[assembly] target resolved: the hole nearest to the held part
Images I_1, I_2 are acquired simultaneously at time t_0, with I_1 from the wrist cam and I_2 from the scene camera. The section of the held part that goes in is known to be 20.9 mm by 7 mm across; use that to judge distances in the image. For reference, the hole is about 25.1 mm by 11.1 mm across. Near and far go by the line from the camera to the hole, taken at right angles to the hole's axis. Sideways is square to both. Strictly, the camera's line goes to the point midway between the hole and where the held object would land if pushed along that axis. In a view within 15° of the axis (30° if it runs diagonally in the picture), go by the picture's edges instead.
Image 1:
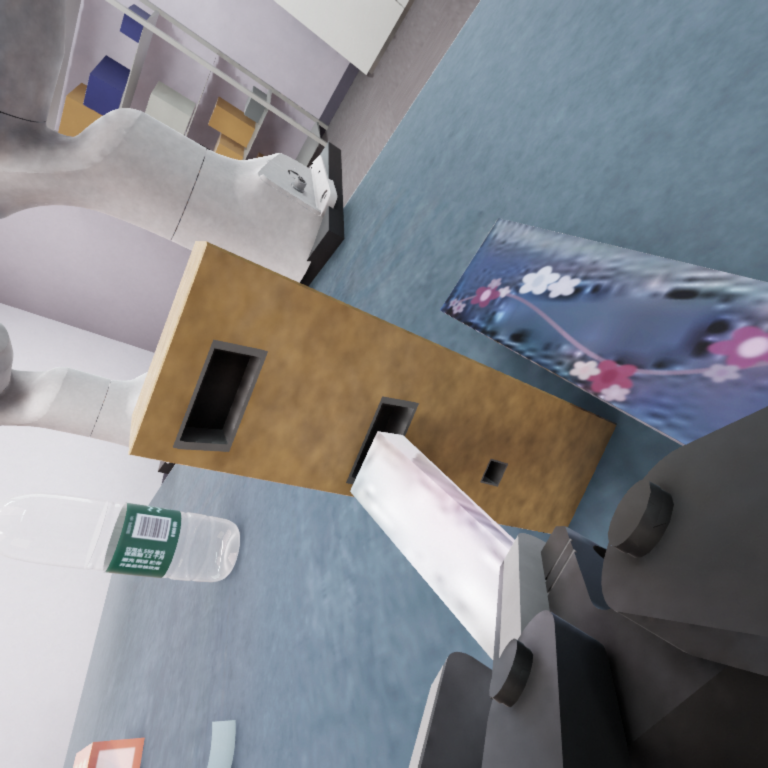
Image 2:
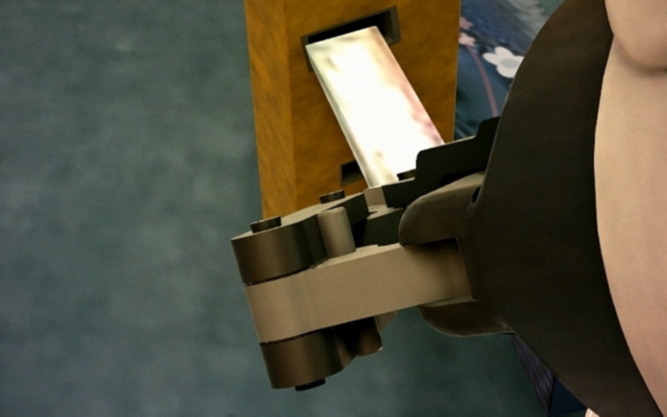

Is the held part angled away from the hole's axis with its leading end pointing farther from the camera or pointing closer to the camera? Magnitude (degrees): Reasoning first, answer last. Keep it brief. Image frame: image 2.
If it were straight, the held part would be seen about 46° from end-on
It's seen about 50° from end-on
Its back end leans 50 - 46 = 4° farther from the camera, so its leading end points closer to the camera
Answer: Closer, 4°
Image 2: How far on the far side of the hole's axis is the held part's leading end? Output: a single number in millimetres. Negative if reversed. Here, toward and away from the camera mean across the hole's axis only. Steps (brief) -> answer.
Image 2: leading end at (341, 44), hole at (351, 39)
Image 1: leading end at (373, 461), hole at (383, 442)
Let g be the gap along the axis, d the offset away from image 2's camera, and s the offset to the right in image 2
s ≈ -3.0 mm
In image 2 it looks -0.7 mm out along the axis: 0.72 g + 0.7 d = -0.7
In image 1 it looks 5.9 mm across the axis (down is positive): -0.76 d - 0.65 s = 5.9
Solving: g = 4.1 mm, d = -5.2 mm
Answer: -5.2
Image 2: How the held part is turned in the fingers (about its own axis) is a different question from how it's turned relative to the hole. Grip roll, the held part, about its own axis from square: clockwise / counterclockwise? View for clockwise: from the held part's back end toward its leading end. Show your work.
Across its leading end, its midline runs from (305, 54) to (377, 34)
Square in the fingers, that would run from (305, 53) to (377, 35)
So it's rolled about 2° counterclockwise
Answer: Counterclockwise
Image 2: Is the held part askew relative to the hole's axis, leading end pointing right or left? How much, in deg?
Right, 8°
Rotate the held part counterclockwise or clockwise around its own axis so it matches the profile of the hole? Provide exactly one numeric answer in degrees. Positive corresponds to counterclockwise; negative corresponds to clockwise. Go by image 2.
-1
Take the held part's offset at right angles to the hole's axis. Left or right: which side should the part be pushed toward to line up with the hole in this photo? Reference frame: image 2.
right
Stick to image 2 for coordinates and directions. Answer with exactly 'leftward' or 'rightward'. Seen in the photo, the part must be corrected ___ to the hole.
rightward
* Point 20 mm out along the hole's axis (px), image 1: (417, 472)
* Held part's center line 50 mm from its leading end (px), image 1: (494, 590)
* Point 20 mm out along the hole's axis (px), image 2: (387, 83)
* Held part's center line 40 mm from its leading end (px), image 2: (401, 156)
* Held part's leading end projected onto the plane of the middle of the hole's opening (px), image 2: (334, 35)
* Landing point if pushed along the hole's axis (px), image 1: (367, 455)
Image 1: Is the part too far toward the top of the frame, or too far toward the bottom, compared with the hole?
Too far toward the bottom
